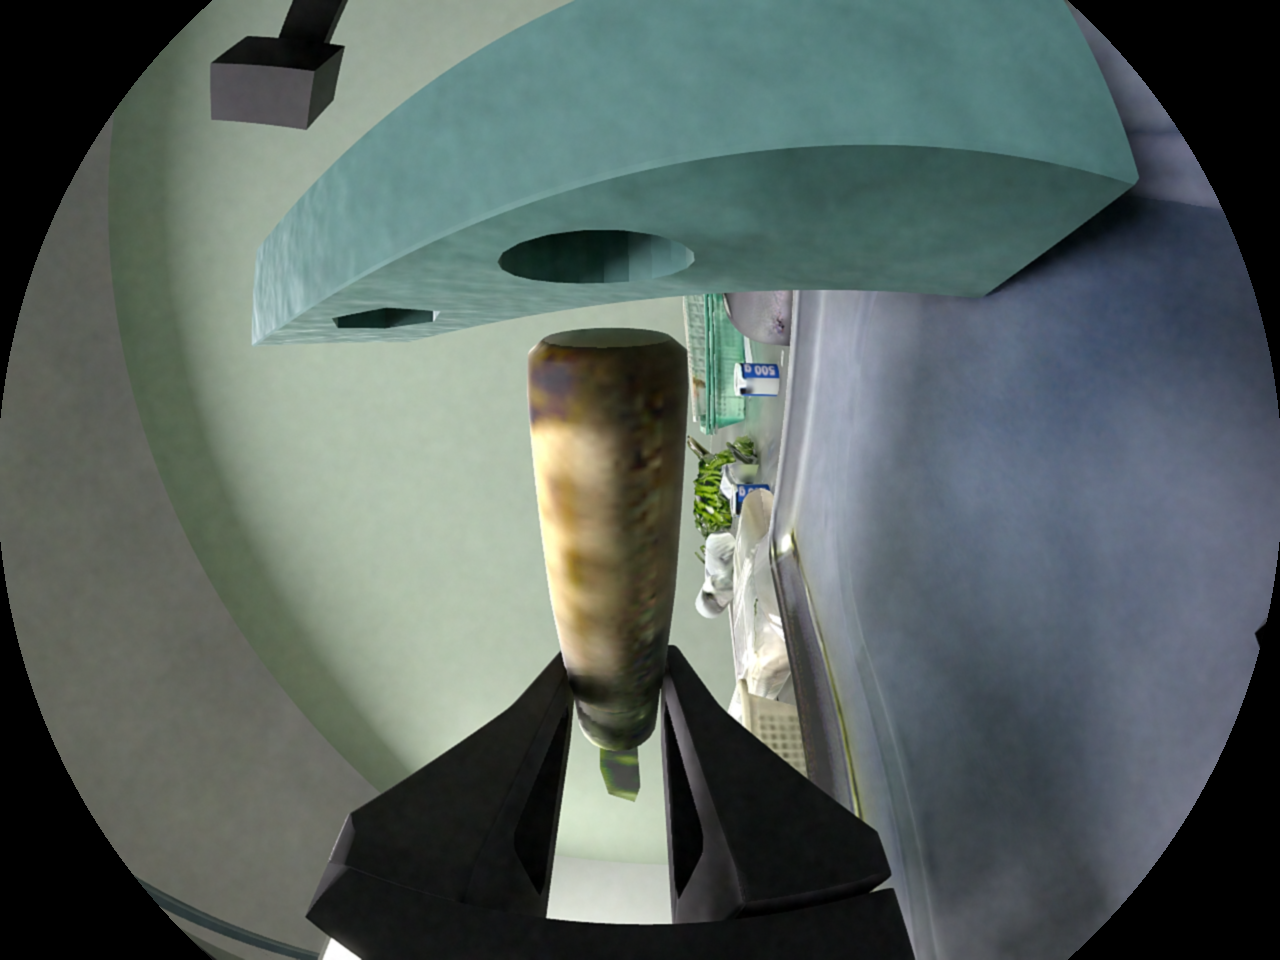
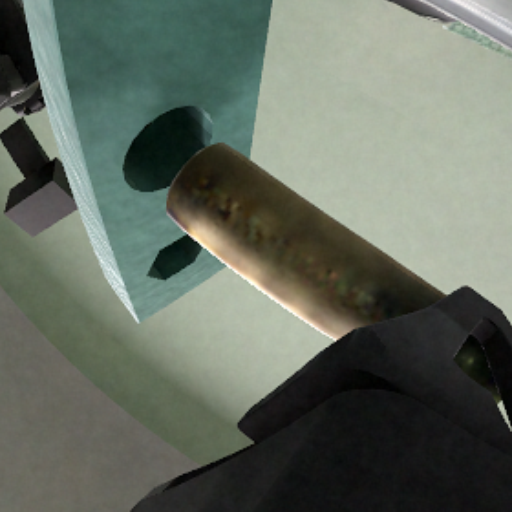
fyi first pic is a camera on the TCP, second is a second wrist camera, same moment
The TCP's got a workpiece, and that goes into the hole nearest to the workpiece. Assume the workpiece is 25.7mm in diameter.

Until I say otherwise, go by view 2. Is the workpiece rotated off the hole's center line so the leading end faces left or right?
left

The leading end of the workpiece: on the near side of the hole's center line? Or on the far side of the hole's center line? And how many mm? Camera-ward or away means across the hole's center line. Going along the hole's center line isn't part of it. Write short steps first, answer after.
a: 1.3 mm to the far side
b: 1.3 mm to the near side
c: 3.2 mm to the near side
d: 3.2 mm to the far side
View 2: leading end at (191, 175), hole at (170, 151)
View 1: leading end at (607, 336), hole at (596, 262)
Let g be the gap along the axis, d the offset away from view 2's camera, and s the offset to the right in view 2
s ≈ -0.1 mm
In view 2 it looks 8.7 mm out along the axis: 0.81 g + 0.58 d = 8.7
In view 1 it looks 1.6 mm across the axis (right is positive): -0.53 d + 0.85 s = 1.6
Solving: g = 13.0 mm, d = -3.2 mm
=> c

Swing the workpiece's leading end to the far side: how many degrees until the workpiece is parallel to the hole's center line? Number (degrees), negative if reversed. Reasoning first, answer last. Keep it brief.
If it were straight, the workpiece would be seen about 59° from end-on
It's seen about 72° from end-on
Its back end leans 72 - 59 = 13° to the far side, so its leading end points to the near side
=> +13
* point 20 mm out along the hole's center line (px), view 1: (598, 381)
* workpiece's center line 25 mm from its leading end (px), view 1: (609, 479)
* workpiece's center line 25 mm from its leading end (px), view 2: (266, 232)
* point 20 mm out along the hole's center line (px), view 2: (211, 196)
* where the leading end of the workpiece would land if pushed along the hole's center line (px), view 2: (165, 146)
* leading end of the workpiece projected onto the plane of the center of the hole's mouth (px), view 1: (606, 257)

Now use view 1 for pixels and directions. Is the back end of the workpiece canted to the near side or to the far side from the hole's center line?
far side

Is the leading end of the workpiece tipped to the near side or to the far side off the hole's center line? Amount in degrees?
15° to the near side

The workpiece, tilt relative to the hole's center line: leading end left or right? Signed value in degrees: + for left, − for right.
0

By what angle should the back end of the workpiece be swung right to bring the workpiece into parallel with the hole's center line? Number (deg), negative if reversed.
0
